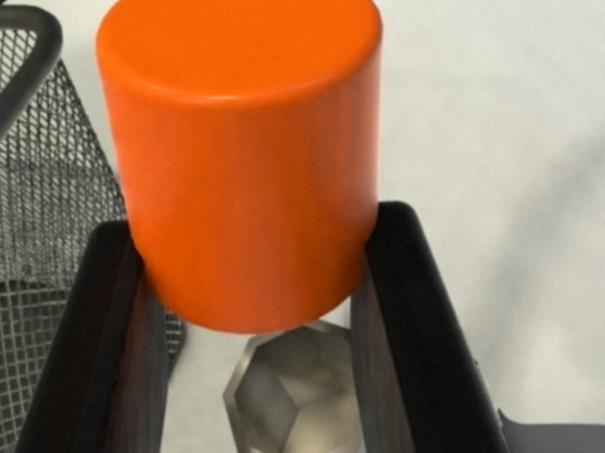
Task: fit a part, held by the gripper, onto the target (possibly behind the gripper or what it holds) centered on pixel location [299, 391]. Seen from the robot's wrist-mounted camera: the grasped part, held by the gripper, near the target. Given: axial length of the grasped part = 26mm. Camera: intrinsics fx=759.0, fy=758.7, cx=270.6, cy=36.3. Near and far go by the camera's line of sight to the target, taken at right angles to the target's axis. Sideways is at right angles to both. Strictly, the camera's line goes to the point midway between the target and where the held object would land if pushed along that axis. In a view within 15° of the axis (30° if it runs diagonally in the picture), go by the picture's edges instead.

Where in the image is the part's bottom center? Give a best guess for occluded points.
(256, 239)
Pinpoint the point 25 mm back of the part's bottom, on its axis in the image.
(239, 29)
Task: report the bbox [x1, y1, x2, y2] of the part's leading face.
[137, 161, 375, 340]
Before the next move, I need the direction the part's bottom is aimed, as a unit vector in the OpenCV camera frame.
[0.05, 0.86, 0.51]
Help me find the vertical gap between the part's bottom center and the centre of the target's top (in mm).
23.6 mm
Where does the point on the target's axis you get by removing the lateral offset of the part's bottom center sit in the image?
(235, 292)
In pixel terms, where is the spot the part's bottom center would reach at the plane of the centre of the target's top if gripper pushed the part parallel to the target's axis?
(315, 343)
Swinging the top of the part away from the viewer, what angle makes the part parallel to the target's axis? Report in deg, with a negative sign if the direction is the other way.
-4
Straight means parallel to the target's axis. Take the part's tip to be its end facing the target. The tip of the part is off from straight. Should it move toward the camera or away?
away
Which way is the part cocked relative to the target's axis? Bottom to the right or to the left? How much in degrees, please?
left, 18 degrees
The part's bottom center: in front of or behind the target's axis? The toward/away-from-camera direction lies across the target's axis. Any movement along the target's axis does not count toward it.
behind
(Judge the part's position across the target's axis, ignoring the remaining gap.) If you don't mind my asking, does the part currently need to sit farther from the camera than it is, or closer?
closer
